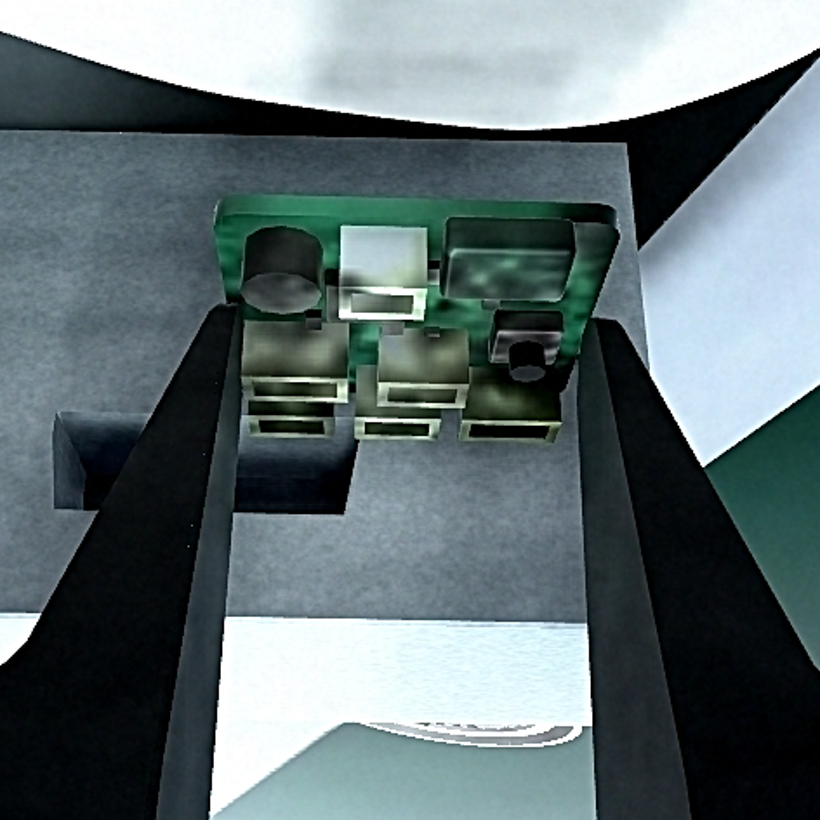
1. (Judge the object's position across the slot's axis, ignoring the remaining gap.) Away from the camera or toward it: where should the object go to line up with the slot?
Away from it

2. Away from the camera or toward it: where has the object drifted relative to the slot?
Toward it

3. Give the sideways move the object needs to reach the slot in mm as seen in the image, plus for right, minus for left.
-16.7 mm

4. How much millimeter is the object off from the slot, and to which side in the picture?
16.7 mm to the right

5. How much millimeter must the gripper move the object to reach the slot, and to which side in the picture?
16.7 mm to the left

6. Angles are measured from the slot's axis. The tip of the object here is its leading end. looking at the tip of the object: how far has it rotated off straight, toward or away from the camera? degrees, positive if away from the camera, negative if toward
+2°
